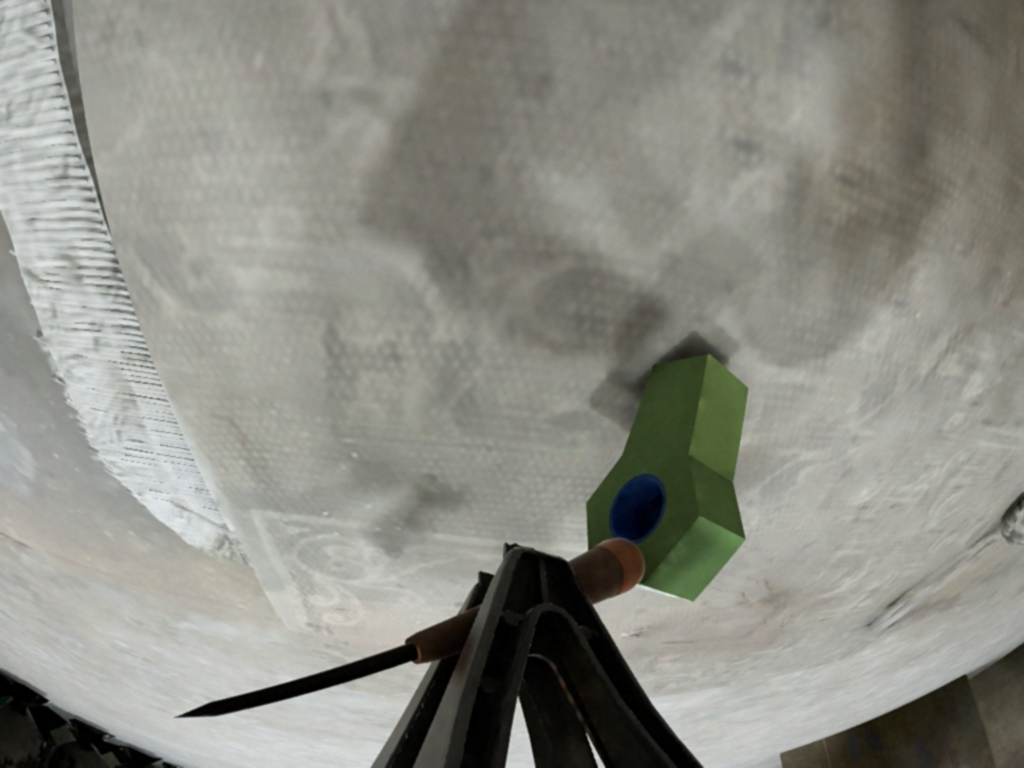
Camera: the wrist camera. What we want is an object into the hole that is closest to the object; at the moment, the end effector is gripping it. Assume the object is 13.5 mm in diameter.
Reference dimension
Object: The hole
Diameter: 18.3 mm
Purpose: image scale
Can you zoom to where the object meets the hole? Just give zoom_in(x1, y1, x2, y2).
zoom_in(450, 460, 740, 750)
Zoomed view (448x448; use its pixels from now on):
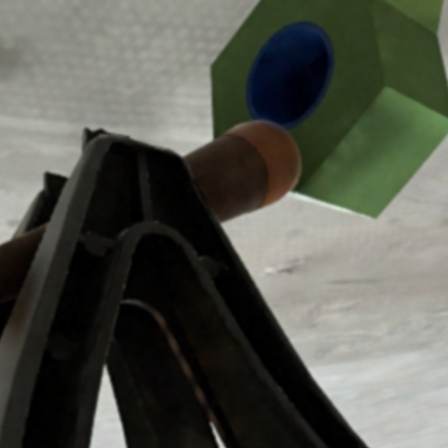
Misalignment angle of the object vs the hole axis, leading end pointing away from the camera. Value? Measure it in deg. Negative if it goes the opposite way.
20
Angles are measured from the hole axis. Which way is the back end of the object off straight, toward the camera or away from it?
Toward the camera, by 20°.
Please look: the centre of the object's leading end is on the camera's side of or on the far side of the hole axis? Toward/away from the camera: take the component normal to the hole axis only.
camera's side
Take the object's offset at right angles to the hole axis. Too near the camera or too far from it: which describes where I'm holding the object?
Too near the camera.
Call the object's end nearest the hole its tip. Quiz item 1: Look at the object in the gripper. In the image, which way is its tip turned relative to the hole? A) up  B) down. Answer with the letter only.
A
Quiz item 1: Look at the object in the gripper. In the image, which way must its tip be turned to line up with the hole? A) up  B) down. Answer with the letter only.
B
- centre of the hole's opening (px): (288,75)
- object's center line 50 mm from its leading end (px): (28,263)
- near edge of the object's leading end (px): (305,165)
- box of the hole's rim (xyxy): [250, 28, 328, 124]
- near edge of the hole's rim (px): (322,88)
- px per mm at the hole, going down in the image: 5.6
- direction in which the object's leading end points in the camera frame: [0.71, -0.01, 0.70]
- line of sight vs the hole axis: 47 degrees
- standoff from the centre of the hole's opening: 8 mm
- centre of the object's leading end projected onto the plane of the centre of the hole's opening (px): (305,168)
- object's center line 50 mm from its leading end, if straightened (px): (4,44)
